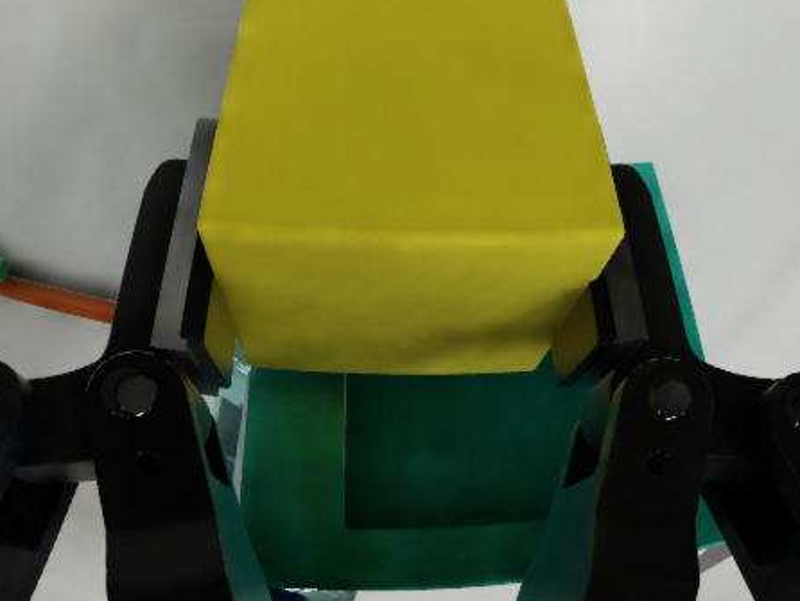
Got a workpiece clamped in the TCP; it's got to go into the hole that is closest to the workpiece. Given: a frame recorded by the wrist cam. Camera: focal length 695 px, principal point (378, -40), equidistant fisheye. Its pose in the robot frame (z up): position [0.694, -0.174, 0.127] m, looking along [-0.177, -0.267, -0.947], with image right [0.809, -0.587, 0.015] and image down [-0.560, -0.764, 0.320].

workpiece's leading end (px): (392, 250)
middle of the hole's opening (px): (489, 385)
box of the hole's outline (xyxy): [342, 253, 646, 528]
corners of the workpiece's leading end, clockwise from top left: (275, 139), (509, 146), (536, 372), (245, 368)
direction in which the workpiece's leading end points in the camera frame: [-0.03, 0.79, 0.62]
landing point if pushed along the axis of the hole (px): (391, 257)
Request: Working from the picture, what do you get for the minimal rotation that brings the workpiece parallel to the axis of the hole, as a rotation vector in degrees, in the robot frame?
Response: [1, -1, 0]
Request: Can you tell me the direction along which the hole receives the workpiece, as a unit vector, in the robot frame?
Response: [-0.58, -0.74, -0.35]
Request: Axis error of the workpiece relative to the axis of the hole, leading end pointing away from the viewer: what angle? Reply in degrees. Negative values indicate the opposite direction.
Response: -1
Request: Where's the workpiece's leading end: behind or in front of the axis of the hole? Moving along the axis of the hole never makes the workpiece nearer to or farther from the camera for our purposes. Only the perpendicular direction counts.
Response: behind
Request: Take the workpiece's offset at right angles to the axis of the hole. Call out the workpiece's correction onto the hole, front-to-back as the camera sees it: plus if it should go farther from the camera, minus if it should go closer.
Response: -20 mm
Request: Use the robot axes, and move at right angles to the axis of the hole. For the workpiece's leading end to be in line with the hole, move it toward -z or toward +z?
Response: +z
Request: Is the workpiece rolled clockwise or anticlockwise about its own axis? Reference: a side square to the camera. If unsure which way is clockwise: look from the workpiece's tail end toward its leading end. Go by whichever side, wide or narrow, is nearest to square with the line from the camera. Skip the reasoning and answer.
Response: anticlockwise
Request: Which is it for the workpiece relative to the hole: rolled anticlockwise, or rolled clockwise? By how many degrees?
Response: 1 degree clockwise
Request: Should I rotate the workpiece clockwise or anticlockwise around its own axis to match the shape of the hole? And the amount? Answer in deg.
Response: 1 degree anticlockwise
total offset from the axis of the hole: 31 mm
